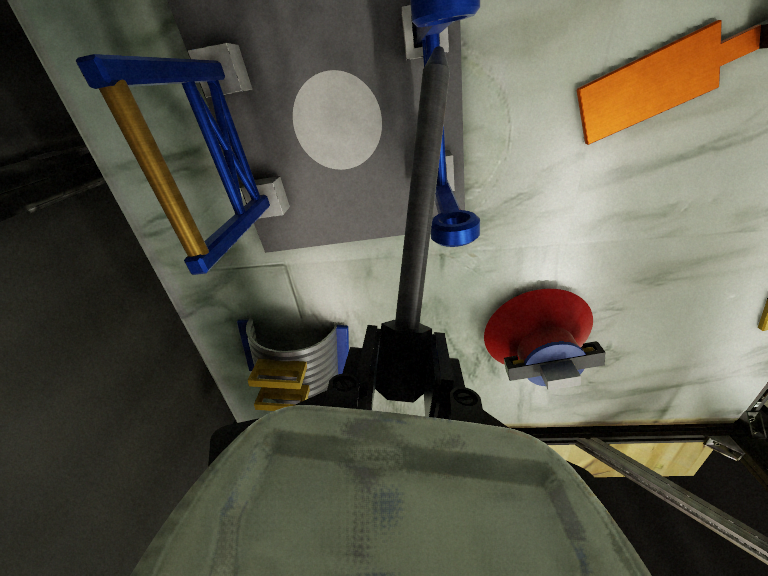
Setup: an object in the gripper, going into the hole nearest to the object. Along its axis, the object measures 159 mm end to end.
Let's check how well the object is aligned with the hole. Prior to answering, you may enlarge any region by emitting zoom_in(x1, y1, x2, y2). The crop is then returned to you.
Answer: zoom_in(360, 0, 500, 140)
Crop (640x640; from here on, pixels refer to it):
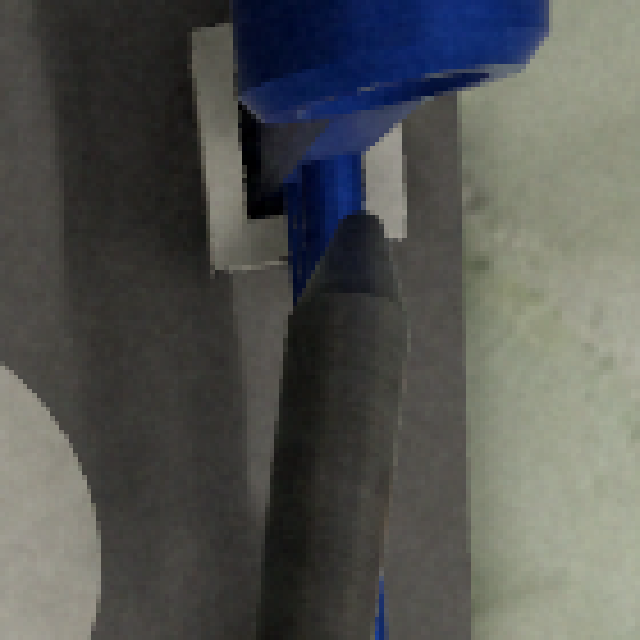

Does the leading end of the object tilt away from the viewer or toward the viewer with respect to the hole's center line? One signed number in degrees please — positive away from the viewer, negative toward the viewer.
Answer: 27

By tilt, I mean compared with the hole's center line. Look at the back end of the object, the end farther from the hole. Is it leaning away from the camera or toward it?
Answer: Toward it

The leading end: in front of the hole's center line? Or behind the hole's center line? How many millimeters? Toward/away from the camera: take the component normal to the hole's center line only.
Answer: Hard to tell from this view: somewhere between 6 mm in front and 12 mm behind. A closer look or another angle would help.

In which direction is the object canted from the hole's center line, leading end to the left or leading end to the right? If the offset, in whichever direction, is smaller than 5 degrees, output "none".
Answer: right

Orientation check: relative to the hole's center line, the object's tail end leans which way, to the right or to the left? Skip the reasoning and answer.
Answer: left
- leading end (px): (361, 222)
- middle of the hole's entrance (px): (391, 95)
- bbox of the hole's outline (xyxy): [302, 73, 484, 115]
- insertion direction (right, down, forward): [-0.15, -0.83, -0.54]
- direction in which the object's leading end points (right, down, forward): [0.10, -0.99, -0.14]
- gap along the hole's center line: 9 mm
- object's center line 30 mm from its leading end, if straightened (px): (379, 564)
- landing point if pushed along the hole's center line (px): (354, 103)
